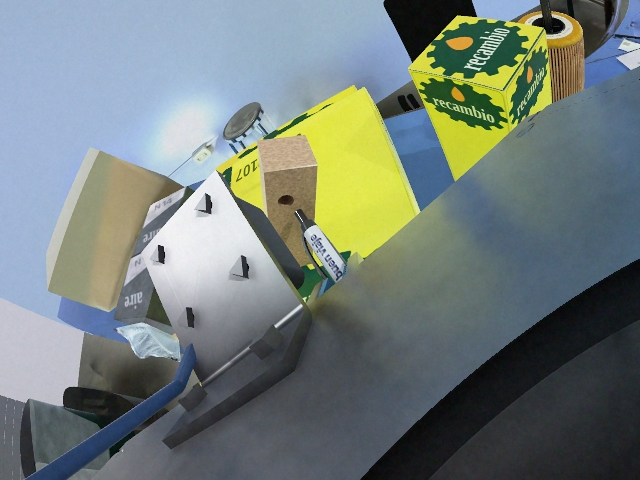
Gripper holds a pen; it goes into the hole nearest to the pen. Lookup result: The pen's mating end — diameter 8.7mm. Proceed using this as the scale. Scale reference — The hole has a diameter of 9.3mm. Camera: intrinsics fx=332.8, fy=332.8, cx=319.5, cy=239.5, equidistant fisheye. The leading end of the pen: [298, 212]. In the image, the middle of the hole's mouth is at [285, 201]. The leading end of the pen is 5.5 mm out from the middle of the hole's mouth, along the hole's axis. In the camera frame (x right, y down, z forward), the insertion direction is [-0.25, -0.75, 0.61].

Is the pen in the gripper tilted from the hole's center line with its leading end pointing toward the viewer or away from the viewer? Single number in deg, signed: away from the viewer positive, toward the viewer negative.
-9
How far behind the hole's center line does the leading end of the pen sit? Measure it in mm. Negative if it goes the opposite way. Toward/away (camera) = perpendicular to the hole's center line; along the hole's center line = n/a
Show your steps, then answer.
Leading end at [298, 212], hole at [285, 201]
Gap along the axis ≈ 5.5 mm
Pushed straight in, it lands at [296, 205]
Its miss has a component of 7.0 px away from the viewer
Scale that way ≈ 1.25 px/mm
Offset = 7.0 / 1.25 = 5.6 mm
Final answer: 5.6
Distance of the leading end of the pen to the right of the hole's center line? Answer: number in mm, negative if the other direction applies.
4.9
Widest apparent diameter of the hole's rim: 17 px
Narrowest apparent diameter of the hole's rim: 12 px
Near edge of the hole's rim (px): [284, 195]
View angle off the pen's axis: 57 deg
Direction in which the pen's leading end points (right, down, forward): [-0.52, -0.73, 0.46]
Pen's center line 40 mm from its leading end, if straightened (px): [315, 269]
